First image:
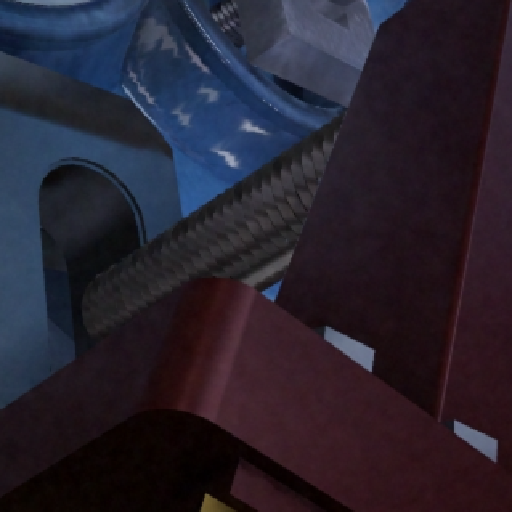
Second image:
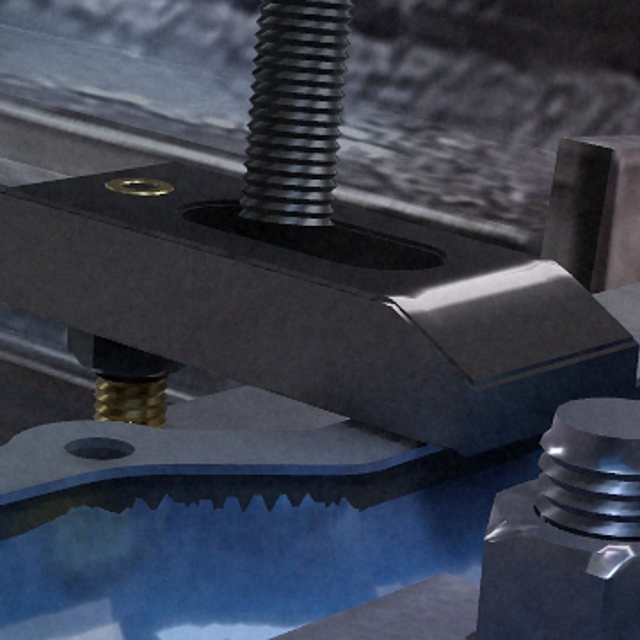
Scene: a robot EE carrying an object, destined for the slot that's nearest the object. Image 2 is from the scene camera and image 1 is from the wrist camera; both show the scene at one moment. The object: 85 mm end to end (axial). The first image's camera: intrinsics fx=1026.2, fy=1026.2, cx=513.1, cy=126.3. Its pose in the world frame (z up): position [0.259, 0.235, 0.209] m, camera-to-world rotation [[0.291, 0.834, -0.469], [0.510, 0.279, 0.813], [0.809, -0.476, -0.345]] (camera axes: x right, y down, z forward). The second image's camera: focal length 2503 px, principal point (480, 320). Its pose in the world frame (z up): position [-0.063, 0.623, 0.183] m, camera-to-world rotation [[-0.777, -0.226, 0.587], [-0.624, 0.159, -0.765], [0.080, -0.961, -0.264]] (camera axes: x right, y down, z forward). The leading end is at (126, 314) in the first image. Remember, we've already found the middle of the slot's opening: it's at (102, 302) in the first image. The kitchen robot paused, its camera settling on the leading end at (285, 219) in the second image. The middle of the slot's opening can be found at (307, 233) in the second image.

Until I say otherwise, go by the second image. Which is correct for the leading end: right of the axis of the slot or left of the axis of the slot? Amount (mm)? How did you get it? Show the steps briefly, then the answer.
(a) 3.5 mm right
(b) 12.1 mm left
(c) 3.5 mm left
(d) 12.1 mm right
Leading end at (285, 219), slot at (307, 233)
Gap along the axis ≈ 2.0 mm
Pushed straight in, it lands at (285, 232)
Its miss has a component of 22.8 px left
Scale that way ≈ 6.44 px/mm
Offset = 22.8 / 6.44 = 3.5 mm
=> c
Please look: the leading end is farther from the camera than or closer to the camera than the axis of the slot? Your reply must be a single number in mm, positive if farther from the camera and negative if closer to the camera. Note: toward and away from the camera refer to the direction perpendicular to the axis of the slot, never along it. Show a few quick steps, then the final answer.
The second image: leading end at (285, 219), slot at (307, 233)
The first image: leading end at (126, 314), slot at (102, 302)
Let g be the gap along the axis, d the offset away from the second image's camera, and s the offset to the right in the second image
s ≈ -3.5 mm
In the second image it looks 2.0 mm out along the axis: 0.97 g + 0.24 d = 2.0
In the first image it looks 1.9 mm out along the axis: 0.73 g - 0.68 d - 0.1 s = 1.9
Solving: g = 2.1 mm, d = -0.1 mm
=> -0.1
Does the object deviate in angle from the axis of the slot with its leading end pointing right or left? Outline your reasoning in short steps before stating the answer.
Leading end at (285, 219)
30 mm back along its center line: (303, 26)
If it were straight, that would be at (297, 28)
The difference has a component of 5.9 px right
At about 6.55 px/mm, that's 5.9 / 6.55 = 0.9 mm
Its rear end leans asin(0.9 / 30) = 2° that way, so its leading end points left
=> left
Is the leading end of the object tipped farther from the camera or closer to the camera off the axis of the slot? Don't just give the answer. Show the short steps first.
If it were straight, the object would be seen about 77° from end-on
It's seen about 85° from end-on
Its rear end leans 85 - 77 = 8° farther from the camera, so its leading end points closer to the camera
=> closer
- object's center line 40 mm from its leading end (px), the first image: (296, 209)
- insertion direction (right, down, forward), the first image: [-0.81, 0.48, 0.34]
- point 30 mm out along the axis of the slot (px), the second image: (320, 43)
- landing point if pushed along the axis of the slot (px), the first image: (117, 319)
